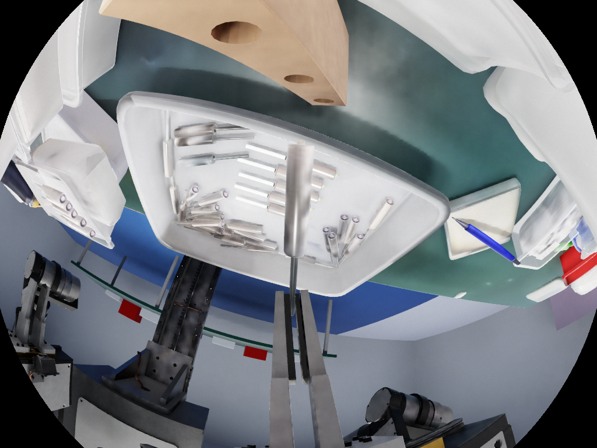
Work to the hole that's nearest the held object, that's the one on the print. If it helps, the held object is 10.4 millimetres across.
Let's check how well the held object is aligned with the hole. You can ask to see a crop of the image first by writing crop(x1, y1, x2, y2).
crop(200, 40, 440, 280)
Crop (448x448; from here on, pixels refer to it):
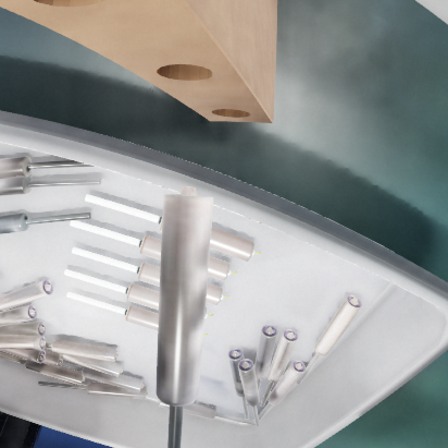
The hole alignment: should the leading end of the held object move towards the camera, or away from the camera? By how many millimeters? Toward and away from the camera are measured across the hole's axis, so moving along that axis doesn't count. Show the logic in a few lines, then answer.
Leading end at (188, 186), hole at (185, 72)
Gap along the axis ≈ 23.7 mm
Pushed straight in, it lands at (195, 79)
Its miss has a component of 5.9 px away from the camera
Scale that way ≈ 1.35 px/mm
Offset = 5.9 / 1.35 = 4.4 mm
Answer: Towards, 4.4 mm
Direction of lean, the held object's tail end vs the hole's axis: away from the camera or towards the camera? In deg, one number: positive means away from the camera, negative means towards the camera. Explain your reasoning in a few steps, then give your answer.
If it were straight, the held object would be seen about 89° from end-on
It's seen about 89° from end-on
Its tail end leans 89 - 89 = 0°
Answer: 0
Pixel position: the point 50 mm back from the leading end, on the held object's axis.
(176, 398)
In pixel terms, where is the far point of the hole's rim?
(184, 80)
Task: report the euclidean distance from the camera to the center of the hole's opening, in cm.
8.5 cm
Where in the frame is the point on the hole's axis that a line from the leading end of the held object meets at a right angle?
(178, 185)
